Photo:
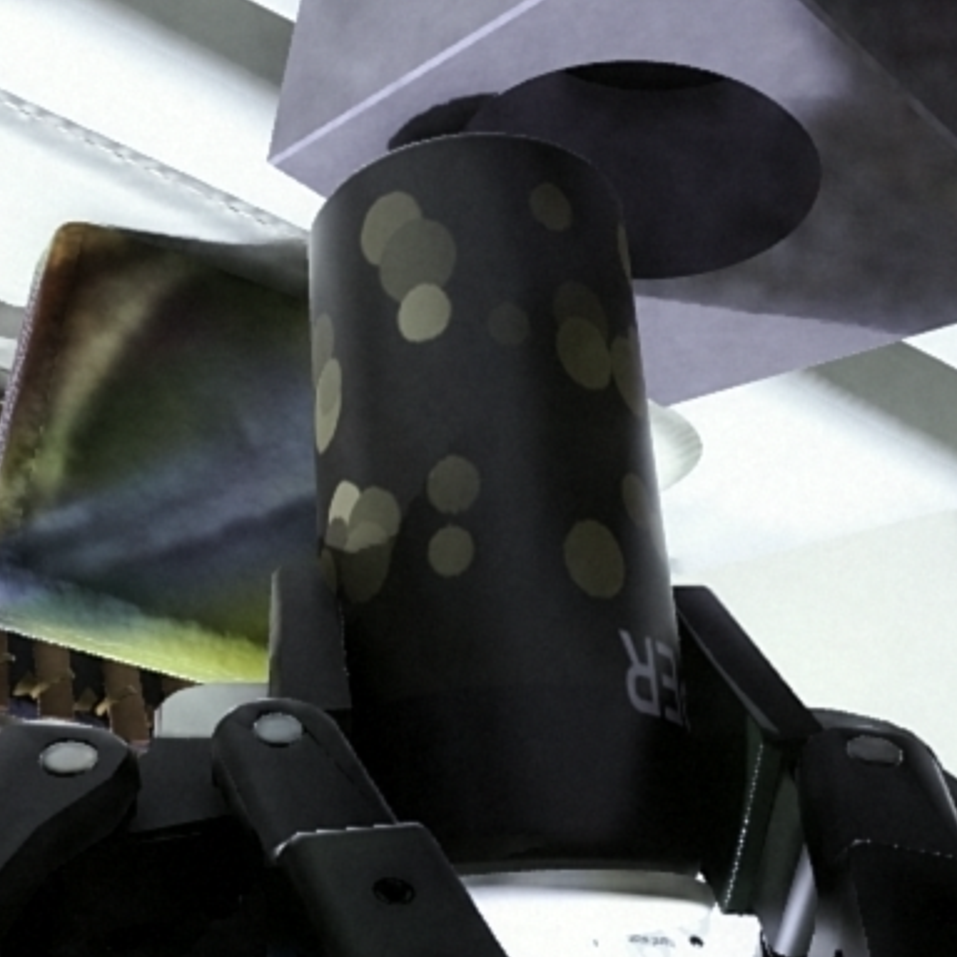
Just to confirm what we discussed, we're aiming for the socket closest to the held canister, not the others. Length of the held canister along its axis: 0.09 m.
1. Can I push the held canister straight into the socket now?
No. Tilt the held canister's tail end 13° left, pivoting on its leading end. Shift the held canister 0.0208 m right and 0.0042 m to the near side. Then push it straight in.
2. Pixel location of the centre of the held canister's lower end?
[461, 224]
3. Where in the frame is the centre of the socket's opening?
[630, 182]
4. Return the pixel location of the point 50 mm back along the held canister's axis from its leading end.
[498, 580]
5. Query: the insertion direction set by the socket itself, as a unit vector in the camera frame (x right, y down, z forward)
[0.18, -0.93, 0.31]
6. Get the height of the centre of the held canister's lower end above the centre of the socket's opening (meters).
0.0057 m
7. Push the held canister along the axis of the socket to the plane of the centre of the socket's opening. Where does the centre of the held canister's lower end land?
[467, 187]
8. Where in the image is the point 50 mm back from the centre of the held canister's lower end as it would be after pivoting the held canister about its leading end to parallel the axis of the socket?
[405, 580]
